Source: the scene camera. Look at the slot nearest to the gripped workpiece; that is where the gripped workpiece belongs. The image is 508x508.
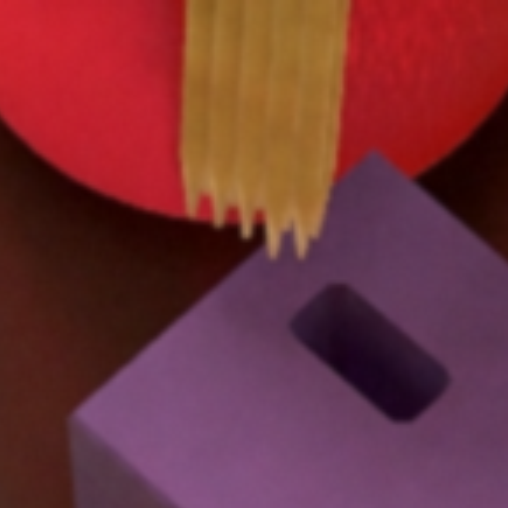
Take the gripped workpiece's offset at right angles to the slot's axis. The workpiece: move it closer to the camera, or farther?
Closer
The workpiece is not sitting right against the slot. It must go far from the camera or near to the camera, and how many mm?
Near to the camera, by 4.0 mm.
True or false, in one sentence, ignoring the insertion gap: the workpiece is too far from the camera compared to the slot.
True, it is too far from the camera.
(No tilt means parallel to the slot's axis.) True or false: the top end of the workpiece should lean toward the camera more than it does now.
True
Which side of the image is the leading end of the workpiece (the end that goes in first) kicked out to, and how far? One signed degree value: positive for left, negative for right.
3°
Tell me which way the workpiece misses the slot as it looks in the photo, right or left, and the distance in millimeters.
Left, 7.7 millimeters
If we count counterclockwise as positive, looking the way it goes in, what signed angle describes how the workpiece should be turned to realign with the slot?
-17°
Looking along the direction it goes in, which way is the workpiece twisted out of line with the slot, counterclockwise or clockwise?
It's twisted 17° counterclockwise out of line.
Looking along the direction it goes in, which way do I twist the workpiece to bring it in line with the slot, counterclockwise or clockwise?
Twist it 17° clockwise.
